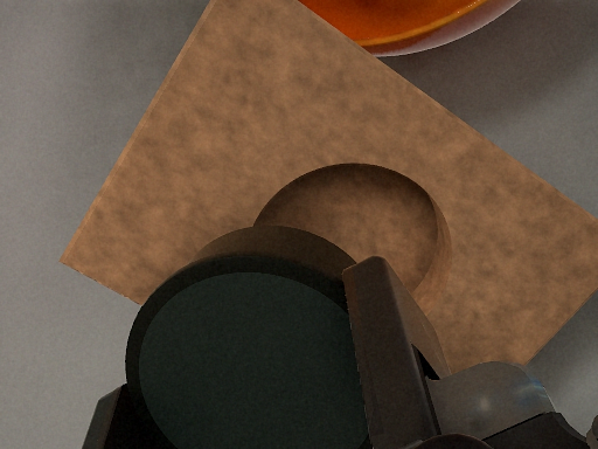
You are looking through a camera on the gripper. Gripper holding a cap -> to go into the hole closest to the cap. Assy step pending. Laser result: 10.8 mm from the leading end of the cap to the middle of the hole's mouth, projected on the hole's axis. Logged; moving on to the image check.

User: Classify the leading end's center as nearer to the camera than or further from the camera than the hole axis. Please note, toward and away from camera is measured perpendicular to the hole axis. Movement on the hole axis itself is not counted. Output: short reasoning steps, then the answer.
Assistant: Leading end at [275, 327], hole at [349, 263]
Gap along the axis ≈ 10.8 mm
Pushed straight in, it lands at [275, 301]
Its miss has a component of 28.8 px further from the camera
Scale that way ≈ 4.12 px/mm
Offset = 28.8 / 4.12 = 7.0 mm
Answer: further
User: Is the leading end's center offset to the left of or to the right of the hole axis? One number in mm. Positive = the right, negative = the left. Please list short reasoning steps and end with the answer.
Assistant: Leading end at [275, 327], hole at [349, 263]
Gap along the axis ≈ 10.8 mm
Pushed straight in, it lands at [275, 301]
Its miss has a component of 77.3 px to the left
Scale that way ≈ 4.62 px/mm
Offset = 77.3 / 4.62 = 16.7 mm
Answer: -16.7
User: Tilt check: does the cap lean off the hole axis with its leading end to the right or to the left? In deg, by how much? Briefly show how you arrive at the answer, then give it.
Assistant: Leading end at [275, 327]
20 mm back along its center line: [256, 385]
If it were straight, that would be at [275, 391]
The difference has a component of 17.3 px to the left
At about 5.92 px/mm, that's 17.3 / 5.92 = 2.9 mm
Its back end leans asin(2.9 / 20) = 8° that way, so its leading end points to the right
Answer: right, 8°
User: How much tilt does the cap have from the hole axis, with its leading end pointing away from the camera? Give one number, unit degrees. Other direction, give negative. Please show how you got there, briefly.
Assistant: Leading end at [275, 327]
20 mm back along its center line: [256, 385]
If it were straight, that would be at [275, 391]
The difference has a component of 7.0 px nearer to the camera
At about 4.91 px/mm, that's 7.0 / 4.91 = 1.4 mm
Its back end leans asin(1.4 / 20) = 4° that way, so its leading end points further from the camera
Answer: 4
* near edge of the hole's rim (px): [339, 163]
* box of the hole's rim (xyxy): [245, 163, 452, 351]
